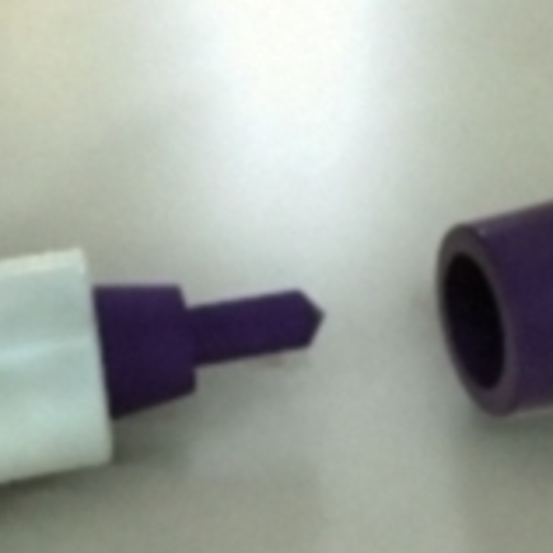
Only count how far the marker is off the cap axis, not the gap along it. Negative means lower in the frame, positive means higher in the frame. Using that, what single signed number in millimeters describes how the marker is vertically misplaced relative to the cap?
+2.9 mm
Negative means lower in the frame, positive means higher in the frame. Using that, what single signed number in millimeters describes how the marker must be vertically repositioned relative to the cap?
-2.9 mm
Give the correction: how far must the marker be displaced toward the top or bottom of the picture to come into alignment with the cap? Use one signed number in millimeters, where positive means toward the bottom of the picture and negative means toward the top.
+2.9 mm
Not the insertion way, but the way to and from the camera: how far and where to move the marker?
6.1 mm closer to the camera
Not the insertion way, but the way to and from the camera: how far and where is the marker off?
6.1 mm too far from the camera
